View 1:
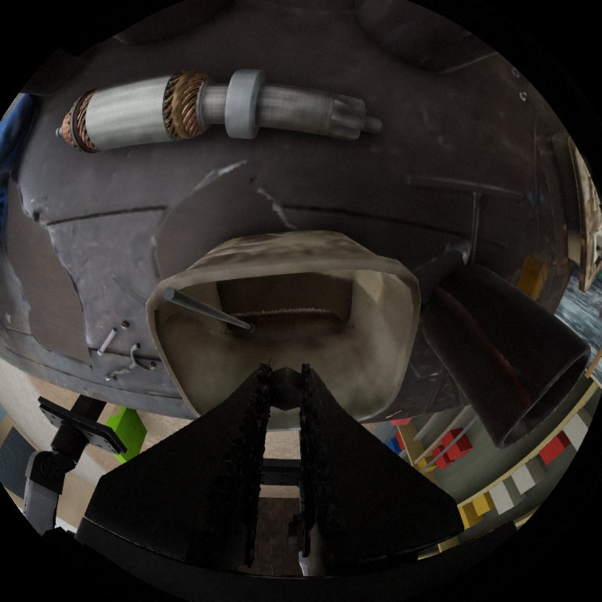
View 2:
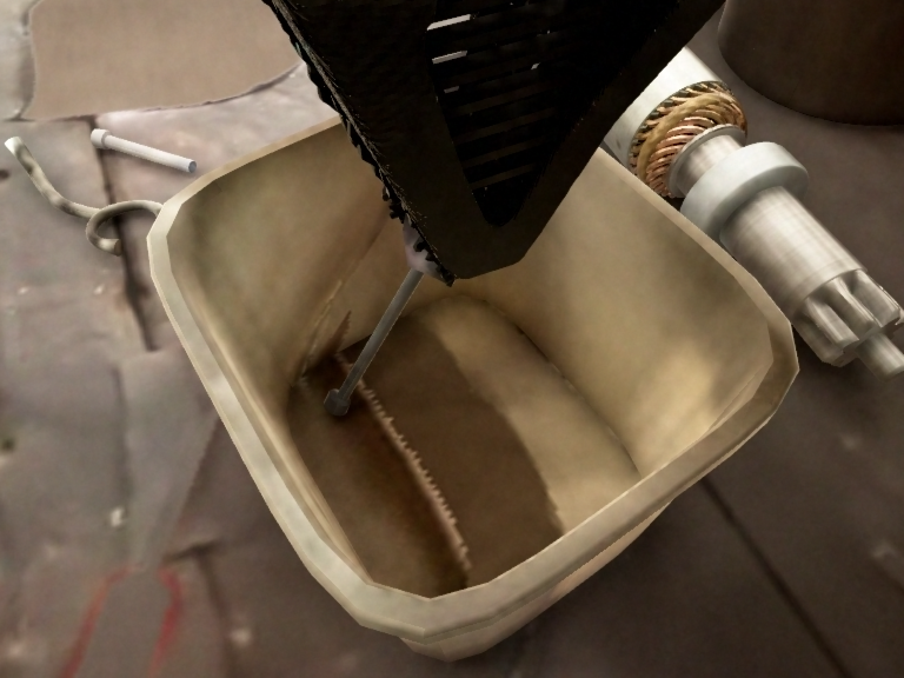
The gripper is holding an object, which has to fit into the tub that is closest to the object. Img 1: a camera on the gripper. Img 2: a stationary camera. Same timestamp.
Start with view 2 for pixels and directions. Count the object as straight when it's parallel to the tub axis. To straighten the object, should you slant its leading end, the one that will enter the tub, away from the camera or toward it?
away

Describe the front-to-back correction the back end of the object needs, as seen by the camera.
Leaning toward the camera

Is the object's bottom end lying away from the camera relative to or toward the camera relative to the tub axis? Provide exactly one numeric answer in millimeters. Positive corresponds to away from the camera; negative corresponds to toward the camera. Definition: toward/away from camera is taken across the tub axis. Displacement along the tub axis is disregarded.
1.2

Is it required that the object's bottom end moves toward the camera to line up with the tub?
Yes

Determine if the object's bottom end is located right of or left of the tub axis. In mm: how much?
Right, 0.5 mm
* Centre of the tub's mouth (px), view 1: [287, 372]
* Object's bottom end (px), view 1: [286, 381]
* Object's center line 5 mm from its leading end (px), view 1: [285, 390]
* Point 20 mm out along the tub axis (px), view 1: [289, 408]
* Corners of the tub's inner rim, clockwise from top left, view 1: [140, 289], [421, 265], [386, 414], [206, 428]
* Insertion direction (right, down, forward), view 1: [-0.07, -0.48, 0.88]
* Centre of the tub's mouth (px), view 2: [447, 276]
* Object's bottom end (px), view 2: [449, 249]
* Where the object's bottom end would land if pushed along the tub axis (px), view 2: [450, 271]
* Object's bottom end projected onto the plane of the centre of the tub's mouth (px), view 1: [285, 371]
